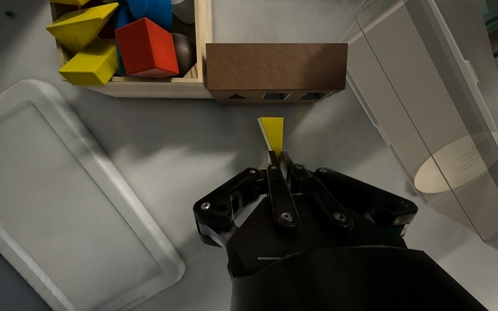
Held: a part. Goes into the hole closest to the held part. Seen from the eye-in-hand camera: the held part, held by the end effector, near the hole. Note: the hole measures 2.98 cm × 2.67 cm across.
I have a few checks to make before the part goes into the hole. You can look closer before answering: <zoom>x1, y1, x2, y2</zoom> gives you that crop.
<zoom>220, 60, 320, 160</zoom>
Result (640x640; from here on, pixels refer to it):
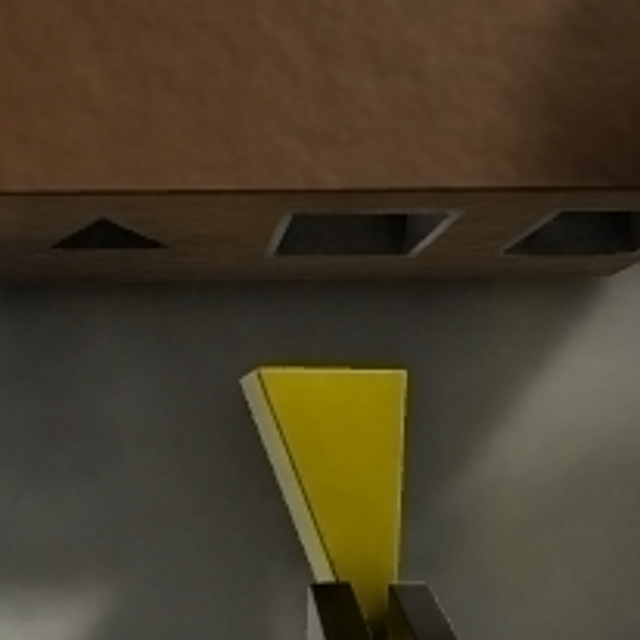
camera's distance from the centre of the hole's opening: 18.9 cm
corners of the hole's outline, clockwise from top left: [294, 213], [453, 212], [406, 255], [272, 256]
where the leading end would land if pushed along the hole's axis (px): [317, 230]
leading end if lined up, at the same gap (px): [354, 376]
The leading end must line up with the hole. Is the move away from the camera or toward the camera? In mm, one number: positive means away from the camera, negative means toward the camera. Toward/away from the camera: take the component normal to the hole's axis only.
6
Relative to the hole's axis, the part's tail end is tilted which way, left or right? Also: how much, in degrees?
left, 2°
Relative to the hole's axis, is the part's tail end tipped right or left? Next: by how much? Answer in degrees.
left, 2°
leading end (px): [317, 374]
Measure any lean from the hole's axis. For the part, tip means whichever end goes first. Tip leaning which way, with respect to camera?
Toward the camera.
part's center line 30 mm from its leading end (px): [311, 539]
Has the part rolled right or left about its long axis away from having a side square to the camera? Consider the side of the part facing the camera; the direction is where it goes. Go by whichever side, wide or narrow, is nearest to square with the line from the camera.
right
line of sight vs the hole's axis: 76°
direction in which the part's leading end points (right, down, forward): [0.01, -0.98, -0.18]
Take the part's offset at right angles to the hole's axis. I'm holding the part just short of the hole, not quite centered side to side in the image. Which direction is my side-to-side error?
Leftward.
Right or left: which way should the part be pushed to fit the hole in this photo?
It should be pushed to the right.
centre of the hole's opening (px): [355, 236]
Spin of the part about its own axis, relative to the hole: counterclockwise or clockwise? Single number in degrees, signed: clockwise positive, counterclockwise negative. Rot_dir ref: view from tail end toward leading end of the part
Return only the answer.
1
